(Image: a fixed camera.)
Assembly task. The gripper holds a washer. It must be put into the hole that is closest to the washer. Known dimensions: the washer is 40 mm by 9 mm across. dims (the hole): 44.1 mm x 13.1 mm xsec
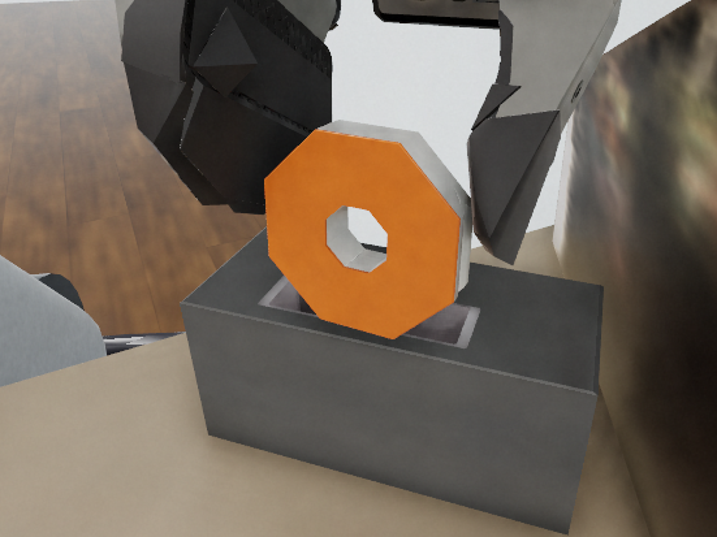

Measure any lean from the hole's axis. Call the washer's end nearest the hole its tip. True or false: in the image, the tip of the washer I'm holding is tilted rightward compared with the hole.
False
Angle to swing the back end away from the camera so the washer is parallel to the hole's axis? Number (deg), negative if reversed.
-5
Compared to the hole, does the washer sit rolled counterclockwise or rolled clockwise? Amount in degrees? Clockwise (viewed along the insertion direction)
Clockwise, 5 deg
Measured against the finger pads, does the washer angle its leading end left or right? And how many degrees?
0 deg
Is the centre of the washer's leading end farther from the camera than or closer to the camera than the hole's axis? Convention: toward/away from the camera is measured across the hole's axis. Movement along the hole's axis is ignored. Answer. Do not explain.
Closer
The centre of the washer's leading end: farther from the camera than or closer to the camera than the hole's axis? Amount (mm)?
Closer, 11 mm
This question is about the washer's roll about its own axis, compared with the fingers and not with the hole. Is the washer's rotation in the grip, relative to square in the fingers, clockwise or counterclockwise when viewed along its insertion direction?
Clockwise
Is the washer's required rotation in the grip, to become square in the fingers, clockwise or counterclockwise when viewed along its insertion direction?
Counterclockwise
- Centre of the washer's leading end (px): [365, 318]
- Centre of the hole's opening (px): [369, 306]
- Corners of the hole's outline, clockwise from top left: [295, 273], [470, 308], [456, 344], [267, 304]
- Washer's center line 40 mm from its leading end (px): [367, 130]
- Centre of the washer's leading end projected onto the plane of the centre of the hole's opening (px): [366, 337]
